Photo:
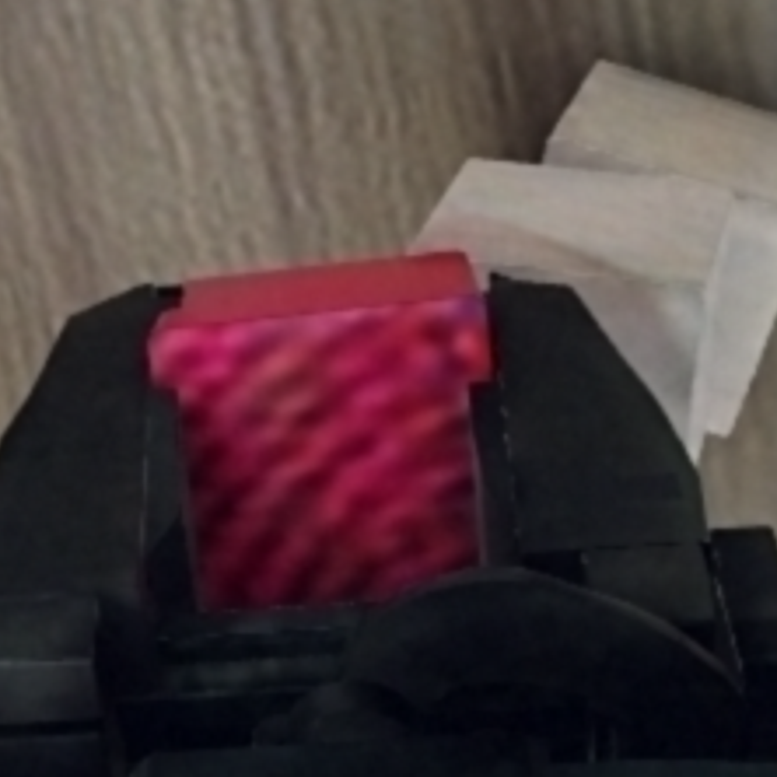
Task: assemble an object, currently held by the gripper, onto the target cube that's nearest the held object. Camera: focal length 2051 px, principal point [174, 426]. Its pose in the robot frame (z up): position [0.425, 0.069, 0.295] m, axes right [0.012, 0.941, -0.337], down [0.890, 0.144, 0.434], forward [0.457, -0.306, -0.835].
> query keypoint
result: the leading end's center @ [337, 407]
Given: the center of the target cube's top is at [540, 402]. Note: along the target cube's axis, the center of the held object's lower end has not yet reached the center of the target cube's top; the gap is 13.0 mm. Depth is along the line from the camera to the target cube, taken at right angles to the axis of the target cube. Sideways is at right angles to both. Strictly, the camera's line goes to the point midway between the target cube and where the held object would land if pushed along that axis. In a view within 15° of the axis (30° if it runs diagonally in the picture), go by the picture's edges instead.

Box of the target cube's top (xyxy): [392, 251, 706, 551]
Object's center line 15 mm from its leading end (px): [335, 443]
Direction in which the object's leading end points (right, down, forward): [0.09, -0.23, 0.97]
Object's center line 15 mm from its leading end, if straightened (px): [293, 476]
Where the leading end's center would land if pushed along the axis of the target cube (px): [371, 354]
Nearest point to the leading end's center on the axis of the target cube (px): [515, 459]
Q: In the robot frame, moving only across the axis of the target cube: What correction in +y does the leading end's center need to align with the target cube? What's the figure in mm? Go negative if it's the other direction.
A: 18.0
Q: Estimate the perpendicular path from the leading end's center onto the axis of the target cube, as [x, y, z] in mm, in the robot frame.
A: [2.8, 18.0, 0.0]
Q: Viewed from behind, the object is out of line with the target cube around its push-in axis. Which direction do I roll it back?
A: Clockwise
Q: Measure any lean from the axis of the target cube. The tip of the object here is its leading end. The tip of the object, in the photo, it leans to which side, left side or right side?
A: left
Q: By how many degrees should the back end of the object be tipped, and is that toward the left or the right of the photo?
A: 8°, toward the left.
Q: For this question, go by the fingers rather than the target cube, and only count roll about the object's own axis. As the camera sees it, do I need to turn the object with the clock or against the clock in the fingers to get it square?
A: with
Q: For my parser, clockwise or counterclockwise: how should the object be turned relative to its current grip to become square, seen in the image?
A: clockwise
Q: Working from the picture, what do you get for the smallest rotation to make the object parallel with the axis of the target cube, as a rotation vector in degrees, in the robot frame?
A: [14, 14, 0]
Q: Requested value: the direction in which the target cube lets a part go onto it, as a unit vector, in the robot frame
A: [0.00, 0.00, -1.00]
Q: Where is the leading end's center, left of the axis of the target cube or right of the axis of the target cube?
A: Left
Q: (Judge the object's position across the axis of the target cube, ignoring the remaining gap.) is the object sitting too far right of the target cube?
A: no
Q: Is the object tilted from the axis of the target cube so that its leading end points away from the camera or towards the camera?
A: Away
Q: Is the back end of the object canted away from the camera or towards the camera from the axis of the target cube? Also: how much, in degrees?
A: 19 degrees towards
